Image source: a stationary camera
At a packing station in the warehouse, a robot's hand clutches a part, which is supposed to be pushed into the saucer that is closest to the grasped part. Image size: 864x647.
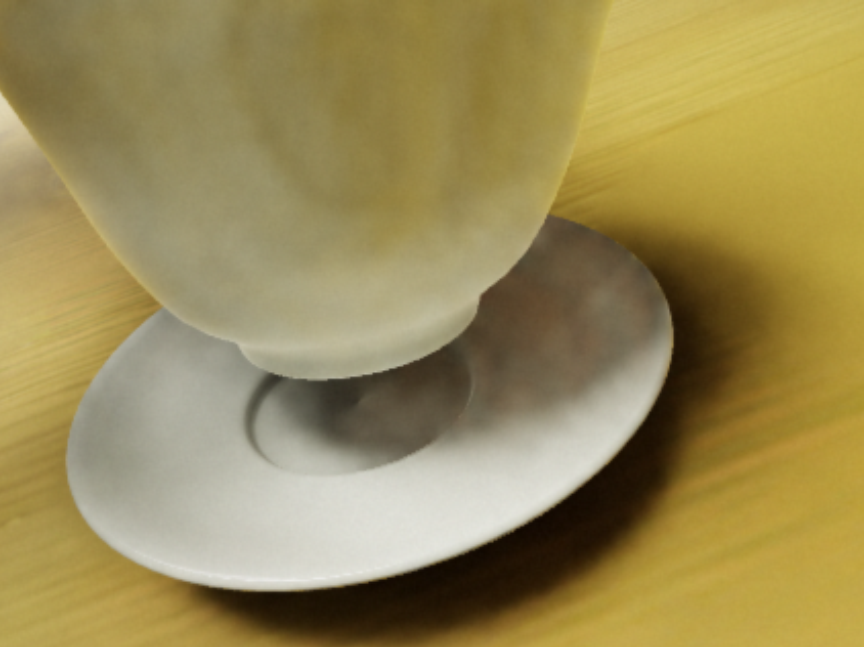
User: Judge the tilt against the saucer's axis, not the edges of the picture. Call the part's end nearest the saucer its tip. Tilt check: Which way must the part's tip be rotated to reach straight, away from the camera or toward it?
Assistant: The tip must be rotated 6° away from the camera.

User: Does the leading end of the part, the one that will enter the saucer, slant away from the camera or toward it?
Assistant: toward

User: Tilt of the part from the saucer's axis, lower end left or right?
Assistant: Left

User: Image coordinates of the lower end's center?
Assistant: [357, 321]

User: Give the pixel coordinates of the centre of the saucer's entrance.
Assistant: [344, 345]

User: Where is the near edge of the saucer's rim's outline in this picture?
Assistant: [397, 545]

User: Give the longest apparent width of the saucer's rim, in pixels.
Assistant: 577

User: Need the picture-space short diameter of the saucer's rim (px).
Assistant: 318

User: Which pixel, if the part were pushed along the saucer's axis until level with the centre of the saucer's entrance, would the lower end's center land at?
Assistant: [361, 335]

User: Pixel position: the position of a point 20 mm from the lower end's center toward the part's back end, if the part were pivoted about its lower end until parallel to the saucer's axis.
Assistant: [322, 193]
